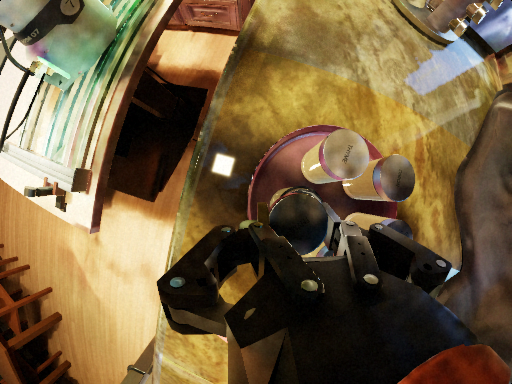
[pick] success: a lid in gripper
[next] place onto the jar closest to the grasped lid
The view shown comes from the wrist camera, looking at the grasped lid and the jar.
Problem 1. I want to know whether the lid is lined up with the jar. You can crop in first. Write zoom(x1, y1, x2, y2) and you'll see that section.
zoom(230, 170, 340, 280)
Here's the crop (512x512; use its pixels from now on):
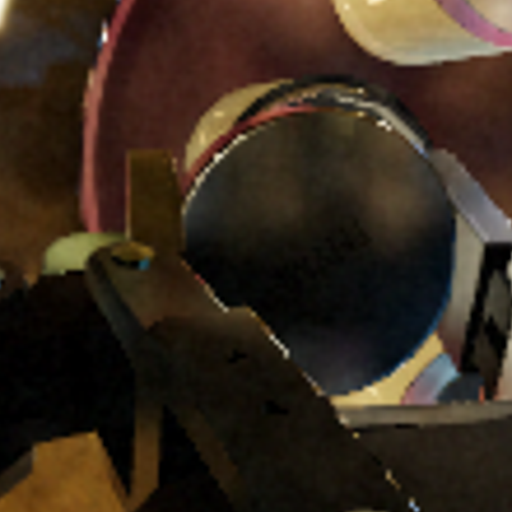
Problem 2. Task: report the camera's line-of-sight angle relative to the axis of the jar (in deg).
13°
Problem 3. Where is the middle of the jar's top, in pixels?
(340, 198)
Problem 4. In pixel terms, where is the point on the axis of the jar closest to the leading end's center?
(361, 207)
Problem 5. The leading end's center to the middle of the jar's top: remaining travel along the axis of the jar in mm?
Can't tell exactly when looking along the axis: probably 6 to 24 mm. A look from the side would help.
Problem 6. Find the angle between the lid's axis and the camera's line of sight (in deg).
14°
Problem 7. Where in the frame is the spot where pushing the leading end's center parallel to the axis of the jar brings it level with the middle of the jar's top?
(287, 233)
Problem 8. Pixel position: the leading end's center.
(302, 245)
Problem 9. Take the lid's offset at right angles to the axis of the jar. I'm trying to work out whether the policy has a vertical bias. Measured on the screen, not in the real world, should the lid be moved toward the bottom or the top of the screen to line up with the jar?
Top
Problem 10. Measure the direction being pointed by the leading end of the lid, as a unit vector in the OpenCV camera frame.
[-0.01, -0.01, 1.00]
